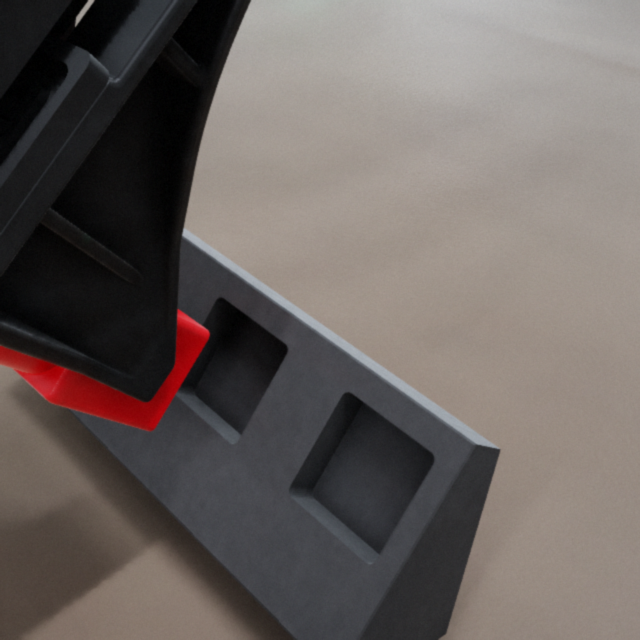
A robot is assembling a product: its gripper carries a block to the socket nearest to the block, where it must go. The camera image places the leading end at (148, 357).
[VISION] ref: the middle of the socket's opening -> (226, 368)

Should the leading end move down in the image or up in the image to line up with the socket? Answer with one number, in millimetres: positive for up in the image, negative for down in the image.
2

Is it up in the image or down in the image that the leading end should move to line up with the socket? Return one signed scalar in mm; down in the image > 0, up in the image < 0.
-2

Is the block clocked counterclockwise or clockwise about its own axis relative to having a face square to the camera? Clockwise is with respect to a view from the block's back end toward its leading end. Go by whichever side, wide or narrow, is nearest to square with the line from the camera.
Clockwise

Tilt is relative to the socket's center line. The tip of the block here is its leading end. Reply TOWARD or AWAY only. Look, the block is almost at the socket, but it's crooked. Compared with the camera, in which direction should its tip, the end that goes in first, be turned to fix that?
TOWARD

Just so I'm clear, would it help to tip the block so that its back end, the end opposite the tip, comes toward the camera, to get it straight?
No

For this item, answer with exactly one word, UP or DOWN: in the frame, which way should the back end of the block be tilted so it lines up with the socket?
DOWN

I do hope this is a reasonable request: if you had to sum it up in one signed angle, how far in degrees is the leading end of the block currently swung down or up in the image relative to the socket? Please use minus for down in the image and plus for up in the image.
-6°

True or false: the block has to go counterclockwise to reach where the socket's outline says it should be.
False.

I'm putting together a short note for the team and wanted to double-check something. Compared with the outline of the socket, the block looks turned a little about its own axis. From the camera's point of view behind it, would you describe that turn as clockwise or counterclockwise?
Counterclockwise
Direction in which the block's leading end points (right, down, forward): [0.51, 0.28, 0.81]
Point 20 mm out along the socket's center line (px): (179, 357)

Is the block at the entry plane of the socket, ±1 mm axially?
No
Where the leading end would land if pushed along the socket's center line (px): (224, 374)
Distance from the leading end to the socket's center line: 2 mm
